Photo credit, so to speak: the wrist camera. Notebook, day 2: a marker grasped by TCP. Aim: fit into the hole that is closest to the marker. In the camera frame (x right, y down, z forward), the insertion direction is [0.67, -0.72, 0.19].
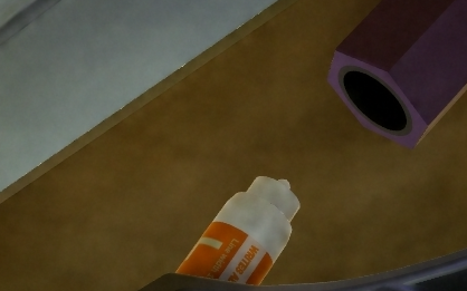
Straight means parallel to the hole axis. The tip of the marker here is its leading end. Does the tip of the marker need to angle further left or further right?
Further right
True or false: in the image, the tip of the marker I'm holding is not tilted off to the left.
False
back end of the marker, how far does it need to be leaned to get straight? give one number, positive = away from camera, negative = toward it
+9°
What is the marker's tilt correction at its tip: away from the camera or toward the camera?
The tip needs 9° toward the camera.
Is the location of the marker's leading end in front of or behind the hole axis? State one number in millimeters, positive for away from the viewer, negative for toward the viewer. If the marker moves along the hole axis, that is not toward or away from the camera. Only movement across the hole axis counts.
-10.9
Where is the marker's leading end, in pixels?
(286, 180)
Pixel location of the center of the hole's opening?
(374, 101)
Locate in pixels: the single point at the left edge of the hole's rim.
(345, 74)
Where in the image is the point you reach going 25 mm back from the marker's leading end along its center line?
(228, 262)
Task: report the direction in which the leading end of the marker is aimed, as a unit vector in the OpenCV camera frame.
[0.54, -0.77, 0.33]
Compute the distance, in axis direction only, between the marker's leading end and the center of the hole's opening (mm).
35.1 mm
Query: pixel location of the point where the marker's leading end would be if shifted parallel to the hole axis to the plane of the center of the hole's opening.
(380, 80)
